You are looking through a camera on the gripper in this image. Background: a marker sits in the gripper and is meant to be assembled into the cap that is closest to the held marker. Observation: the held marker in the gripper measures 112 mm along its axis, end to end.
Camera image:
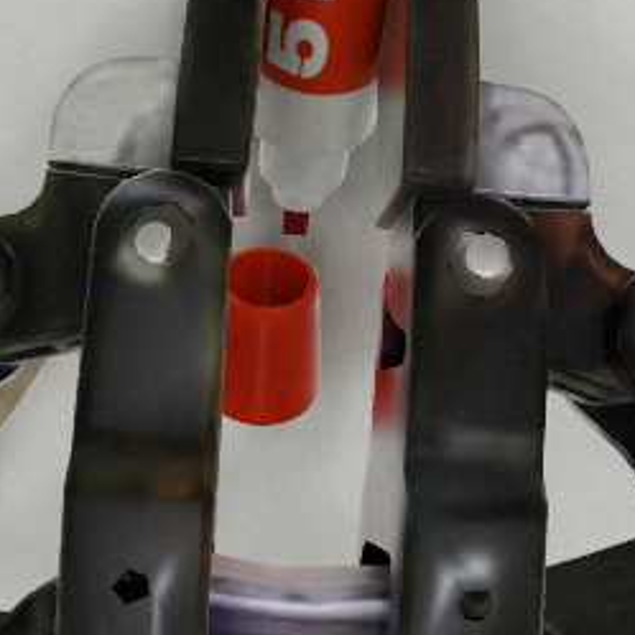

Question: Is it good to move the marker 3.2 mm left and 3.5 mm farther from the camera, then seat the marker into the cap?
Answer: No. Tilt the marker's tail end 8° farther from the camera, pivoting on its leading end. Then make that move, and slide it straight in.
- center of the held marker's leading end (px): (294, 226)
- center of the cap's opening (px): (267, 278)
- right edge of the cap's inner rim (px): (309, 281)
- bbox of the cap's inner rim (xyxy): [225, 251, 309, 307]
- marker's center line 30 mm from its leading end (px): (316, 59)
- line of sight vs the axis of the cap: 47°
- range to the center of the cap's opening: 16.8 cm

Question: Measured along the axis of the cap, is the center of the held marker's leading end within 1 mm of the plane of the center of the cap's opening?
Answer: no
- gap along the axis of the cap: 13.4 mm
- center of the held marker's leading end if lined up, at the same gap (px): (272, 208)
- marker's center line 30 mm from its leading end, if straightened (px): (310, 39)
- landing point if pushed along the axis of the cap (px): (288, 296)
